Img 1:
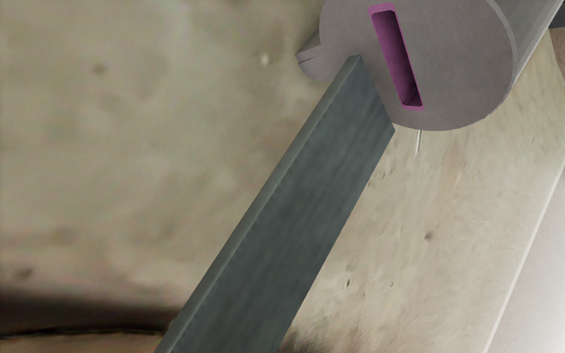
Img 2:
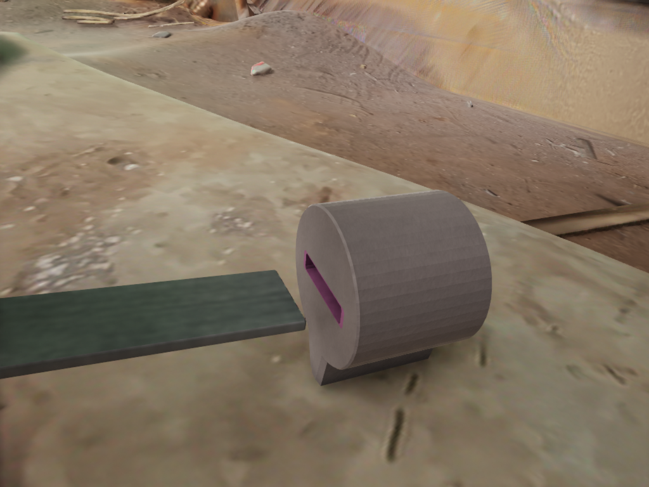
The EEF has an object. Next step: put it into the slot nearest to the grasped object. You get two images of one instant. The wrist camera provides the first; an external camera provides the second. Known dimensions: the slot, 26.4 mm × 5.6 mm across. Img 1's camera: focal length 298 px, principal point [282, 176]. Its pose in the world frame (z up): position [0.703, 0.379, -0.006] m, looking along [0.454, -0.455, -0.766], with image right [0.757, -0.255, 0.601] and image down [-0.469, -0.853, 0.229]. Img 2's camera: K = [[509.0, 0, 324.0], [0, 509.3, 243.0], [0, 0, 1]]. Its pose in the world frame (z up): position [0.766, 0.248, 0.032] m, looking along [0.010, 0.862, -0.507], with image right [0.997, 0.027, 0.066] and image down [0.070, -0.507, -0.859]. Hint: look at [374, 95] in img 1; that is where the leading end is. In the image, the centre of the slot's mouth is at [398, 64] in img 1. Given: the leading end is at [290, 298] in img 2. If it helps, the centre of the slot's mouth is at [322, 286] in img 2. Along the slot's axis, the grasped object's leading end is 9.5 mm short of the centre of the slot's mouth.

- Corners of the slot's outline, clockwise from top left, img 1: [370, 13], [393, 9], [423, 106], [402, 105]
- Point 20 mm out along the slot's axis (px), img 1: [352, 126]
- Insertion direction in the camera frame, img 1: [0.60, -0.77, 0.24]
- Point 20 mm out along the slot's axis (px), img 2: [250, 299]
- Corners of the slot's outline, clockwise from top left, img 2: [306, 252], [341, 308], [339, 325], [305, 268]
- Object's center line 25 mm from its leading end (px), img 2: [196, 310]
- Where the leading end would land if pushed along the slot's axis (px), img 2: [323, 292]
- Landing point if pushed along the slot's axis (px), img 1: [395, 67]
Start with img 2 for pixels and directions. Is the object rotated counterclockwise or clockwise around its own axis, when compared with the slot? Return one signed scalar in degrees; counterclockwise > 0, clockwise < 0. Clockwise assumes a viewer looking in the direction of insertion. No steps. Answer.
0.5
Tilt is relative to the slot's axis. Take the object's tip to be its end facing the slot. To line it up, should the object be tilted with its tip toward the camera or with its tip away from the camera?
Tilt it 4.8° with its tip toward the camera.
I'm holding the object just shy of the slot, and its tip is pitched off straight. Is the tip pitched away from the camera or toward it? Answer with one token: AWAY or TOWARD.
AWAY
